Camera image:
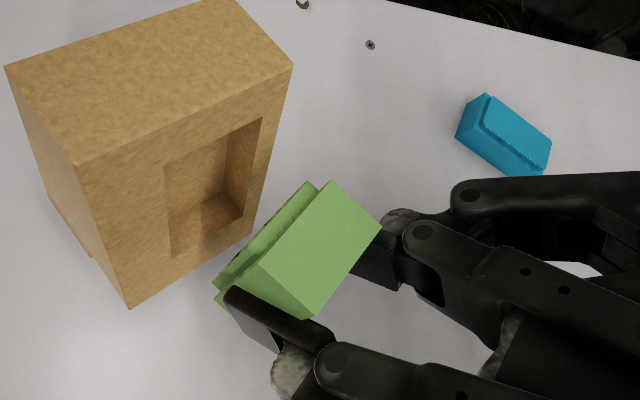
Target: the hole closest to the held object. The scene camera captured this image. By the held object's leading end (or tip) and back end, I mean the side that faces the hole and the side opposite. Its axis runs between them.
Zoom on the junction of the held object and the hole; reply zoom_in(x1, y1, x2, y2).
zoom_in(30, 0, 410, 380)
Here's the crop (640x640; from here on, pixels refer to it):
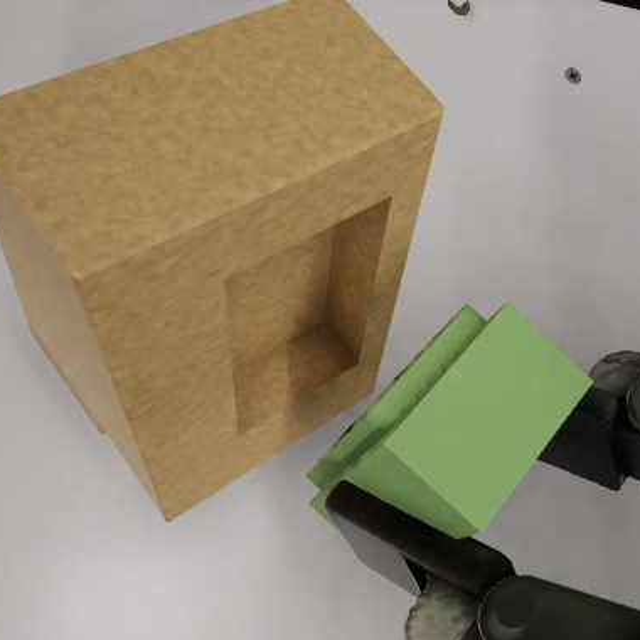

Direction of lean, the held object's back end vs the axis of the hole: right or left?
Right

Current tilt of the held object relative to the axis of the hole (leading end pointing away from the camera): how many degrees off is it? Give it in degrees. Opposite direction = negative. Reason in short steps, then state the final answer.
If it were straight, the held object would be seen about 74° from end-on
It's seen about 90° from end-on
Its back end leans 90 - 74 = 16° away from the camera, so its leading end points toward the camera
Answer: -16

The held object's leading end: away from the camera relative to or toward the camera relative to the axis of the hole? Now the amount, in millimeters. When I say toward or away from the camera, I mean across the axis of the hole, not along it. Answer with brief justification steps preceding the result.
Leading end at [376, 399], hole at [305, 331]
Gap along the axis ≈ 21.4 mm
Pushed straight in, it lands at [310, 316]
Its miss has a component of 9.1 px toward the camera
Scale that way ≈ 2.01 px/mm
Offset = 9.1 / 2.01 = 4.5 mm
Answer: 4.5 mm toward

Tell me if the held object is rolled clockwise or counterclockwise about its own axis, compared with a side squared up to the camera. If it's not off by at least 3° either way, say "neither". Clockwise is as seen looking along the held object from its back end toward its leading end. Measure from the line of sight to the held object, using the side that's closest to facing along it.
Clockwise

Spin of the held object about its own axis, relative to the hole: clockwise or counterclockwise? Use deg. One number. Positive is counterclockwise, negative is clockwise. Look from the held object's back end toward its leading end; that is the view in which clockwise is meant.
1

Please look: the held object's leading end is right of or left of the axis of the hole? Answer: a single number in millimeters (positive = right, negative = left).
2.5

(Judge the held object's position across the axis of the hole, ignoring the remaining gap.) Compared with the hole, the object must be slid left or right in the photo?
Left

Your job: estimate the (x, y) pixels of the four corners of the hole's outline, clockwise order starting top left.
[223, 279], [392, 195], [358, 363], [238, 436]

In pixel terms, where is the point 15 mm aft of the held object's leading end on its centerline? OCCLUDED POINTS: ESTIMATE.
[435, 453]

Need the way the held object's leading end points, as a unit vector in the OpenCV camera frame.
[-0.73, -0.68, -0.06]

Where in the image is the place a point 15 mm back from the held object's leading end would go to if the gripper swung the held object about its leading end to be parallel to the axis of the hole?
[425, 461]

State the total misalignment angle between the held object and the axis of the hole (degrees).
19

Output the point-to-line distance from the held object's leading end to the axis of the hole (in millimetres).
5.1
